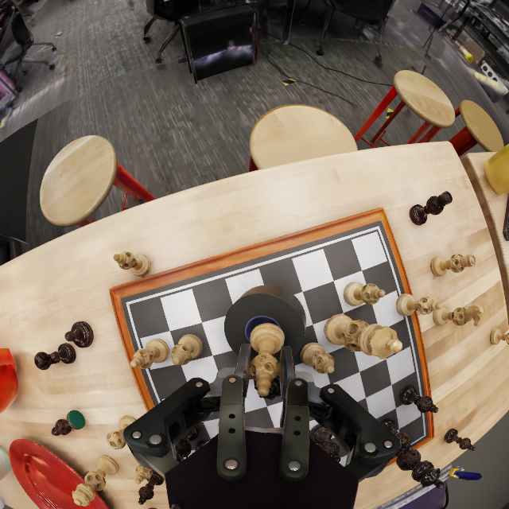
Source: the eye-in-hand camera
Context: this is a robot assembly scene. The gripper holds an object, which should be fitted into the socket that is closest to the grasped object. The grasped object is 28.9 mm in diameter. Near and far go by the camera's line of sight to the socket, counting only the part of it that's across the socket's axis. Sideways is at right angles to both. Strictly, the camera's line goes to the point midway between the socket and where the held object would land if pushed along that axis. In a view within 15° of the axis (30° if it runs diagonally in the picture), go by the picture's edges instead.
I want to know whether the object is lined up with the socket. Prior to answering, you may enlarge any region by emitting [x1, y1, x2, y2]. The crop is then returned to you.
[190, 300, 320, 430]
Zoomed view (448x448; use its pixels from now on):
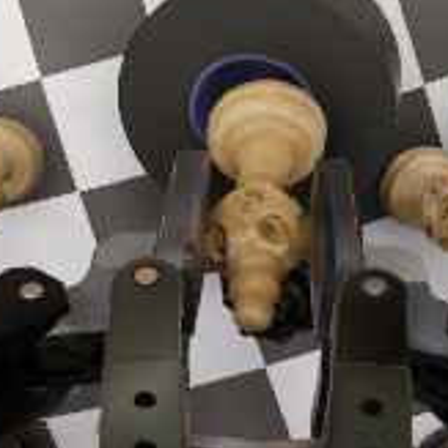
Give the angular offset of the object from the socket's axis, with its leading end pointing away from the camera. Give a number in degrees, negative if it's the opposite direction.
-4
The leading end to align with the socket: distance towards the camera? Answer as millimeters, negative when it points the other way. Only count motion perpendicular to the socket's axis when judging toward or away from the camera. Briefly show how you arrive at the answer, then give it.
Leading end at [267, 126], socket at [252, 113]
Gap along the axis ≈ 7.0 mm
Pushed straight in, it lands at [272, 114]
Its miss has a component of 6.8 px closer to the camera
Scale that way ≈ 3.44 px/mm
Offset = 6.8 / 3.44 = 2.0 mm
So: -2.0
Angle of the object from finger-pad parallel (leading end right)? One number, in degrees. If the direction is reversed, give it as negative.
1
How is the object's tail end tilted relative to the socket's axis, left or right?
right
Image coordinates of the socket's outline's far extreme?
[231, 159]
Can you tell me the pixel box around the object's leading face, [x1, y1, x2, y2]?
[208, 77, 325, 171]
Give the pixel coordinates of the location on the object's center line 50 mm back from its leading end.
[259, 261]
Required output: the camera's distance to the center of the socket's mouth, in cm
22.5 cm
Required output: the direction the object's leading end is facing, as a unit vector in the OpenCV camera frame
[0.07, -0.26, 0.96]
